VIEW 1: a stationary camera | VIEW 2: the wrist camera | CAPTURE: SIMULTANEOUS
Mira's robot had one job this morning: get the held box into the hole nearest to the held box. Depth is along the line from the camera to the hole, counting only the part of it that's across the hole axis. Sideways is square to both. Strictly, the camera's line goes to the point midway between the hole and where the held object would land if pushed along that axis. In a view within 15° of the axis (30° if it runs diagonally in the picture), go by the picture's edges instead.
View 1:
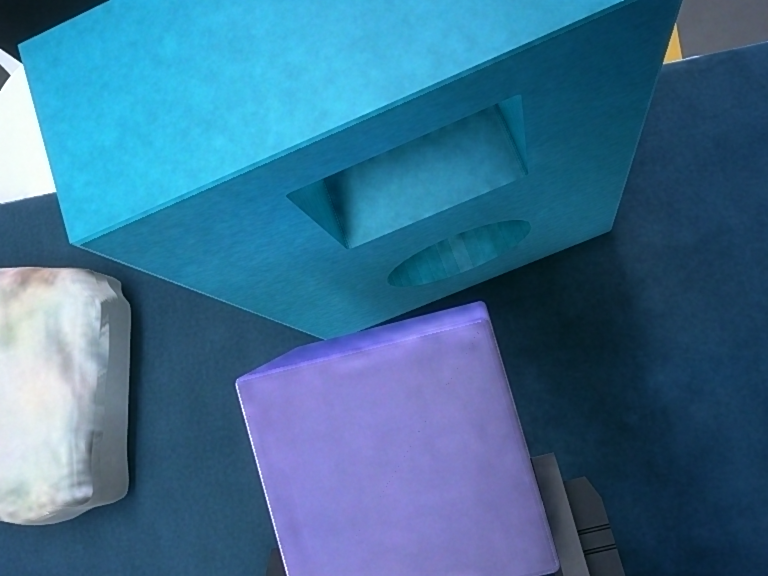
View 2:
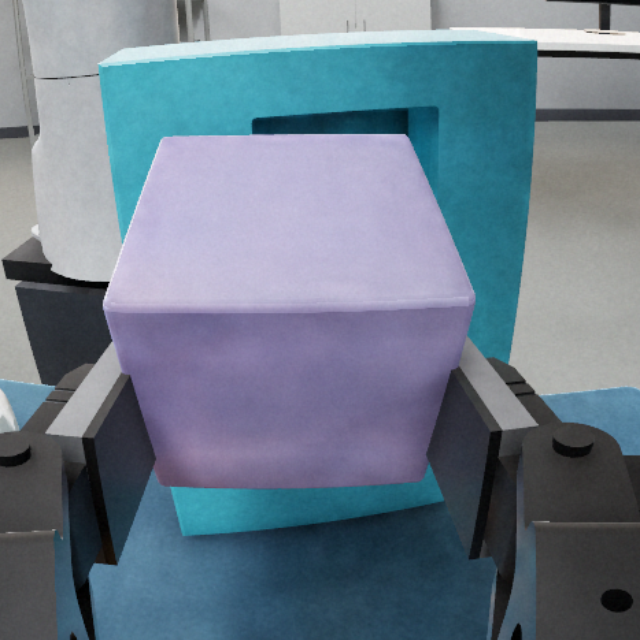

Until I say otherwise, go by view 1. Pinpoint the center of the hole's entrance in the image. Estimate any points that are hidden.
(420, 183)
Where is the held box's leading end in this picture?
(373, 333)
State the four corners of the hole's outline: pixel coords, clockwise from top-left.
(284, 195), (521, 93), (528, 175), (347, 249)
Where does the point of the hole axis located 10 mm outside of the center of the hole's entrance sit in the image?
(435, 221)
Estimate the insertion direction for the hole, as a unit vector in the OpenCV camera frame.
[-0.33, -0.91, 0.24]
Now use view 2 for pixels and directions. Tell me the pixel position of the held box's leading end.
(285, 232)
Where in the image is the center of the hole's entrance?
(350, 201)
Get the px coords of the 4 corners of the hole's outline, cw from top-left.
(251, 118), (439, 105), (433, 272), (263, 291)
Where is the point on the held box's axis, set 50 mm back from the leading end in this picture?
(288, 415)
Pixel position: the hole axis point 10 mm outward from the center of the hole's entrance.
(358, 213)
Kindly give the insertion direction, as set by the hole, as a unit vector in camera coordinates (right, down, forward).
[-0.10, -0.30, 0.95]
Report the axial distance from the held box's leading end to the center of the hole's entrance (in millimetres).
30 mm
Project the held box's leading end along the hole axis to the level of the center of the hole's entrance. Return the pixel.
(272, 190)
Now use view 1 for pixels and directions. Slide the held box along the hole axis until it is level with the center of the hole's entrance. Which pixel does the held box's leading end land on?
(330, 213)
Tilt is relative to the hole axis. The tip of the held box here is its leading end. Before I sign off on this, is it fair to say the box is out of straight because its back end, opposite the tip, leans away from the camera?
Yes
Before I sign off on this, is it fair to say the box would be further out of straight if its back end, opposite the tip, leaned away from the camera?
Yes
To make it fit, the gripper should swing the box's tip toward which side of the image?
Left
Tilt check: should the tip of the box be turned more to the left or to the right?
left
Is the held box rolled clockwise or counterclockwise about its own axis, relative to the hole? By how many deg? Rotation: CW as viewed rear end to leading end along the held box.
clockwise, 1°
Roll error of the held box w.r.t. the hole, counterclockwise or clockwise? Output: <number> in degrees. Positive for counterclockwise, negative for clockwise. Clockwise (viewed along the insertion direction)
-1
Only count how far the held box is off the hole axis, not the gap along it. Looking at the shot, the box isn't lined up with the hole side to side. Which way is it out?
Left
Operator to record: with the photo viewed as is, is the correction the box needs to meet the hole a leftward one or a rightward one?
Rightward
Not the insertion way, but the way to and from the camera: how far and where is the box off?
3 mm too close to the camera
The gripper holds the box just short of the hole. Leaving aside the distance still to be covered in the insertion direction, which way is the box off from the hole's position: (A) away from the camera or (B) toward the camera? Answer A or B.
B
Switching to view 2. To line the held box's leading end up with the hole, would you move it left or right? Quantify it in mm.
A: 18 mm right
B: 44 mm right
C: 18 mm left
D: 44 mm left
A
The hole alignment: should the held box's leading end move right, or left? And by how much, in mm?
right, 18 mm
